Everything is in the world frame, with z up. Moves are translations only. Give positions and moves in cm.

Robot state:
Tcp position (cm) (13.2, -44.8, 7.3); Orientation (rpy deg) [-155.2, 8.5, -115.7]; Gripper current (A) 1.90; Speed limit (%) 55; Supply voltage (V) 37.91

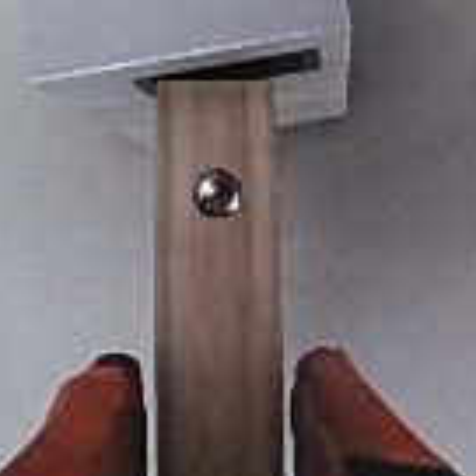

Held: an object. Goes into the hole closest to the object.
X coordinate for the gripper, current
13.2 cm
